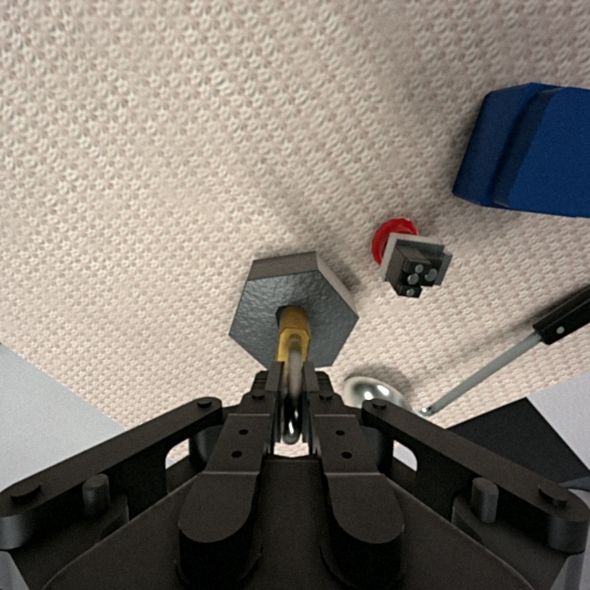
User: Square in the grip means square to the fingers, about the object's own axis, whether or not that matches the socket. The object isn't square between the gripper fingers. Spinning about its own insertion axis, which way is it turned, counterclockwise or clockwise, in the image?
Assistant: clockwise
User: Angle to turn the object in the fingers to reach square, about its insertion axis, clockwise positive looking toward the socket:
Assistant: -7°
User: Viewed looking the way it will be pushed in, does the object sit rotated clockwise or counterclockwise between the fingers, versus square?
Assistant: clockwise
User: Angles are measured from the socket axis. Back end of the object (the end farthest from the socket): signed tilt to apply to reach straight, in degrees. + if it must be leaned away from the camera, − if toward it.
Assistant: 8°
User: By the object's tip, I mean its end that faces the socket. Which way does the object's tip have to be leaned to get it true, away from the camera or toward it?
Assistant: Toward
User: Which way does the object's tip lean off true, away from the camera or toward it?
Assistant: Away
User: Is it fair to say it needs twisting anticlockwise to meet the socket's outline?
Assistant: Yes
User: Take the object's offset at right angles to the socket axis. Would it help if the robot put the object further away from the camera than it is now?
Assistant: Yes
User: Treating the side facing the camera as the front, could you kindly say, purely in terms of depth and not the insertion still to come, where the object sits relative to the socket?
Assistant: In front of it
